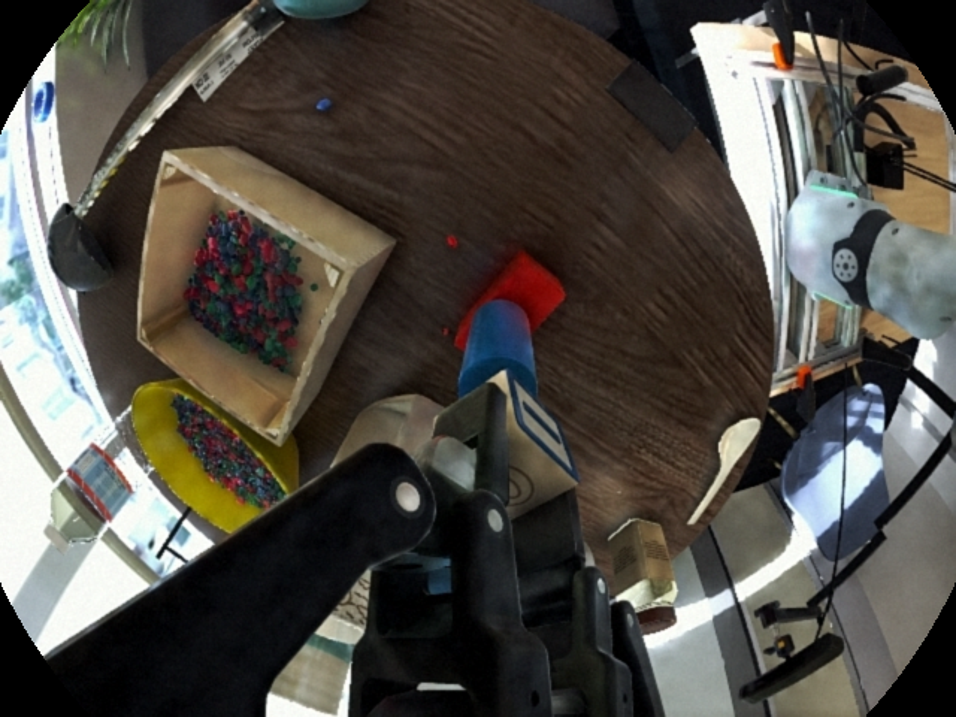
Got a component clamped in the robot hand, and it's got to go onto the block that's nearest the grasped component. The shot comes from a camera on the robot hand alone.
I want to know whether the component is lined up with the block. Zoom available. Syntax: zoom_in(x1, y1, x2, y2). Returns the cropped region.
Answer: zoom_in(410, 300, 600, 490)
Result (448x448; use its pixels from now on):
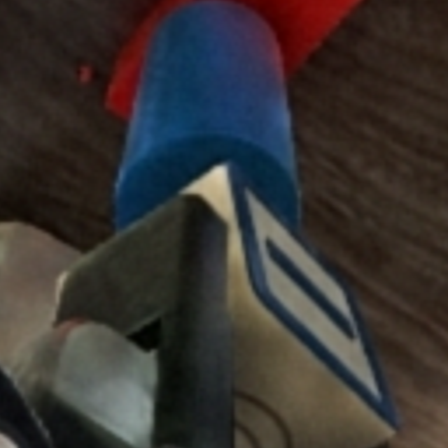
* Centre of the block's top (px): [206, 219]
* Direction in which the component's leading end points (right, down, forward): [-0.02, -0.47, 0.88]
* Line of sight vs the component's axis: 38°
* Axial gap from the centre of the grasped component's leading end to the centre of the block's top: 1.54 cm
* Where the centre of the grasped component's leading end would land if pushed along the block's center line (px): [208, 222]
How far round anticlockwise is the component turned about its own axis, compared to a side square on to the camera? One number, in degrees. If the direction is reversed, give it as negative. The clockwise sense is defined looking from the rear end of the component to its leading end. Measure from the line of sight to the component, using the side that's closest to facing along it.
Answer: 33
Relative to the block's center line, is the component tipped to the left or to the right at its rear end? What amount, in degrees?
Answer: Right, 6°
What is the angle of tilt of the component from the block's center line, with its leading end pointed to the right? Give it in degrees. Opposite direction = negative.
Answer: -6
